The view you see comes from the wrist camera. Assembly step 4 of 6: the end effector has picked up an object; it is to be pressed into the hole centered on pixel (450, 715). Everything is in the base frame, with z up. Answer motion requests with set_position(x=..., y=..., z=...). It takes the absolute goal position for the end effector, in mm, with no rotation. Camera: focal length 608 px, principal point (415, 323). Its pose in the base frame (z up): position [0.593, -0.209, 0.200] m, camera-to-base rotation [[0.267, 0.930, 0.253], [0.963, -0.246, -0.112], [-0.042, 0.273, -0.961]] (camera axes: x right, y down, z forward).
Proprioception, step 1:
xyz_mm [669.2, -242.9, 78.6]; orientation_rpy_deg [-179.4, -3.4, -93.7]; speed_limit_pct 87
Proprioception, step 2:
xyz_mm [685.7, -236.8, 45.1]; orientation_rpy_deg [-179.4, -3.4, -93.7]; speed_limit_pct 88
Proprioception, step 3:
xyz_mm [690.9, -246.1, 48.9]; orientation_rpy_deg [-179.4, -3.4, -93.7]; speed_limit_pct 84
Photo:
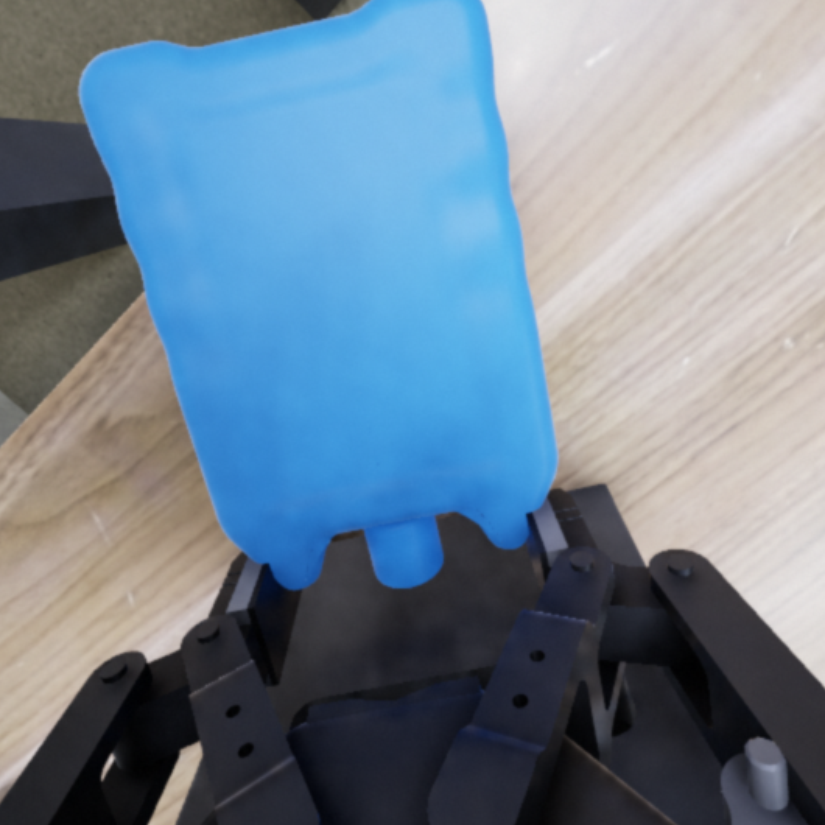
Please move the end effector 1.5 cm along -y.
set_position(x=690.9, y=-261.1, z=48.9)

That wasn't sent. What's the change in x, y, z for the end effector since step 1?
[21.7, -3.2, -29.7]

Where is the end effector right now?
[690.9, -246.1, 48.9]

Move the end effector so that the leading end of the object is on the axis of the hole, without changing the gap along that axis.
set_position(x=690.9, y=-241.2, z=75.2)
